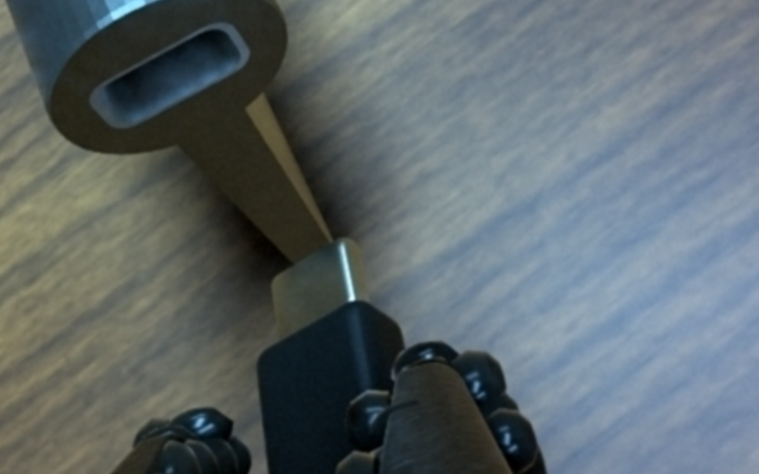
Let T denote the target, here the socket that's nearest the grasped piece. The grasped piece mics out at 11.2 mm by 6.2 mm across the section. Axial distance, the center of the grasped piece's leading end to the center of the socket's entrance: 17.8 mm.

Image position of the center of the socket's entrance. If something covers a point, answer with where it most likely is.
(170, 77)

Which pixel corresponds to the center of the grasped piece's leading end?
(313, 259)

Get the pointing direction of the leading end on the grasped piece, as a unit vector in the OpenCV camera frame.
[-0.05, -0.74, 0.67]

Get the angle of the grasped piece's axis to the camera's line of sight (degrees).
51°

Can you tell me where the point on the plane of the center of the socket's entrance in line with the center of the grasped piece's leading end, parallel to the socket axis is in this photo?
(235, 89)

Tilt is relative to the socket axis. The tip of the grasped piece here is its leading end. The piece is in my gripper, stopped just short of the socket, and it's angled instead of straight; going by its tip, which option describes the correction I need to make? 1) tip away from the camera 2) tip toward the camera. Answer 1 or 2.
2

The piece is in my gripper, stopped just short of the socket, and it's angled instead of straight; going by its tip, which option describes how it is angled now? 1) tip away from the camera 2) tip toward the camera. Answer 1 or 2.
1

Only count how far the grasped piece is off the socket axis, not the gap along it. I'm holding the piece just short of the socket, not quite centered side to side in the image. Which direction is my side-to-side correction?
Leftward.

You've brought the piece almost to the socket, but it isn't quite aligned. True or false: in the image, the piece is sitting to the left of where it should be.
False

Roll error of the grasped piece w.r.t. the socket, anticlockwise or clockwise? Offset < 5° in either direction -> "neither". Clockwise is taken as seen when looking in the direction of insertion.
Anticlockwise

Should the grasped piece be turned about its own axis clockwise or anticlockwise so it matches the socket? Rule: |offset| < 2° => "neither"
Clockwise

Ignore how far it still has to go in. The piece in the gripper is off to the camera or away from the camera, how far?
Away from the camera, 5.8 mm.

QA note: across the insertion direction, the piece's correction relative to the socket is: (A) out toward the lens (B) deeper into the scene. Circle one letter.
A

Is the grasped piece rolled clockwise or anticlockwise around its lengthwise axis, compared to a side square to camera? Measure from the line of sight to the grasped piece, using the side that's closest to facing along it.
Anticlockwise
